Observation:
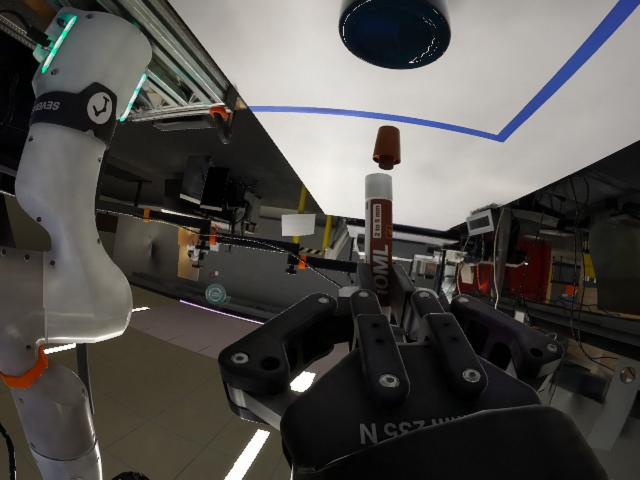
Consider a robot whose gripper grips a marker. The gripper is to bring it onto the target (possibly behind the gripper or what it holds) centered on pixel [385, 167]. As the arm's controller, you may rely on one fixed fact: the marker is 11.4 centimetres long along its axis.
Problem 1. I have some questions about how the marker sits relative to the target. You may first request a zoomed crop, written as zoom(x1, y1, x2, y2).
zoom(330, 140, 430, 240)
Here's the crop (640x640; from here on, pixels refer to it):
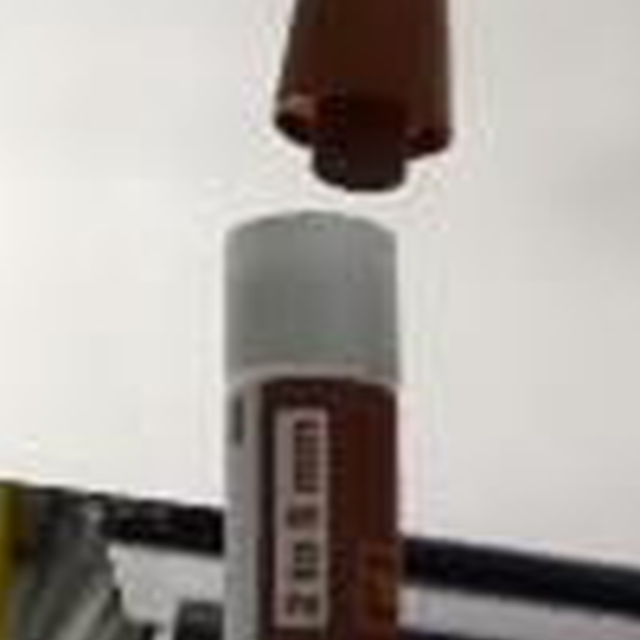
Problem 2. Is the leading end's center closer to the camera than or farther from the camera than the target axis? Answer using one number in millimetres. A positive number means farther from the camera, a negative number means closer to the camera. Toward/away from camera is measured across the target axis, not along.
1.1
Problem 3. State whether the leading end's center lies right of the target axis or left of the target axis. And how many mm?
Left, 4.1 mm
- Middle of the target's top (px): (357, 178)
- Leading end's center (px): (310, 241)
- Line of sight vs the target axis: 70°
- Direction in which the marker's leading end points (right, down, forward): [0.04, -0.99, 0.13]
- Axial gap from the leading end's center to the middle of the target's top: 7.0 mm
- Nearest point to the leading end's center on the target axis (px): (351, 243)
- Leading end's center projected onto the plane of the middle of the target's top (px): (317, 177)
